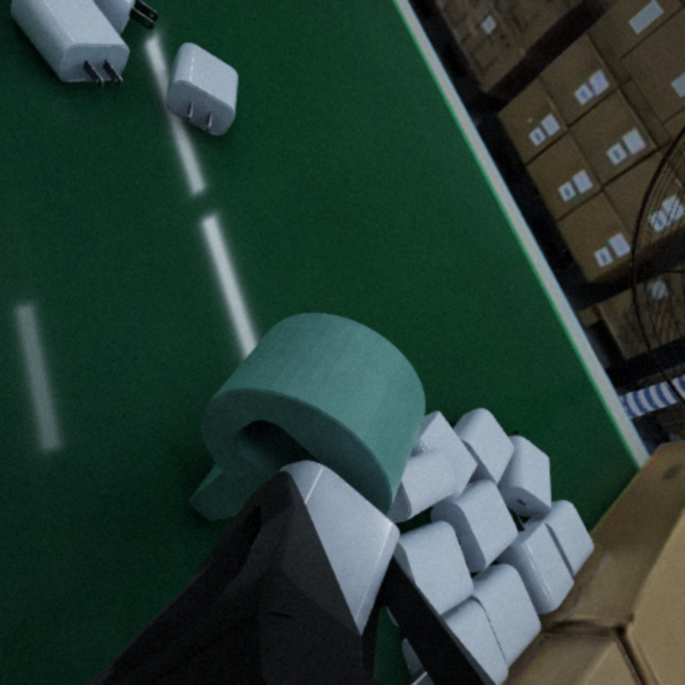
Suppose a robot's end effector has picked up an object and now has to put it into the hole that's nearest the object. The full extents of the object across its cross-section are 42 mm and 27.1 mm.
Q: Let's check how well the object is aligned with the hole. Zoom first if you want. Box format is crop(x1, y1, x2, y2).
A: crop(140, 290, 510, 660)
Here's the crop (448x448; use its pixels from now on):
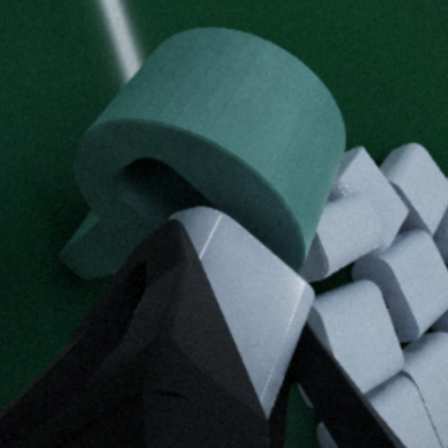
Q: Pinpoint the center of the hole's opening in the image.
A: [182, 216]
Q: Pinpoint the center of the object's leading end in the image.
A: [242, 254]
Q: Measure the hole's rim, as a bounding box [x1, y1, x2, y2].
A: [111, 157, 255, 268]
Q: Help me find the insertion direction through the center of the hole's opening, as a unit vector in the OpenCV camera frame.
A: [0.37, -0.59, 0.72]
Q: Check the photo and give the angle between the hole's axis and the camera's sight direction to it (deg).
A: 60
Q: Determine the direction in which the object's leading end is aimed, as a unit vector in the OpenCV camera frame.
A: [0.42, -0.67, 0.61]
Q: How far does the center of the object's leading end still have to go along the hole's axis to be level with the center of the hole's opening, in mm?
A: 4.0 mm
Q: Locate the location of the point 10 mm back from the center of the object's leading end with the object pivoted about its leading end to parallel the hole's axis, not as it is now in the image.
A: [227, 286]
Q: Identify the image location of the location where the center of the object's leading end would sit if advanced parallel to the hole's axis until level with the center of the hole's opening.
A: [248, 242]
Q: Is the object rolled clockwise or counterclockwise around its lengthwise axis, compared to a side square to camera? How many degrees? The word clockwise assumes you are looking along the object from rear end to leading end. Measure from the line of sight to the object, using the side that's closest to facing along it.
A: 29° clockwise
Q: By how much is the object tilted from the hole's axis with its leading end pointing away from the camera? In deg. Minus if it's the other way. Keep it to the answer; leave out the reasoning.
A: -8
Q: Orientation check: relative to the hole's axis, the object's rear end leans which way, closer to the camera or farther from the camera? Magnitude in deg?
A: 8° farther
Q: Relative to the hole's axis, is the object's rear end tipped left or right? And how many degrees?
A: 1° left
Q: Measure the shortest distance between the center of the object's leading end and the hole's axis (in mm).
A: 20.0
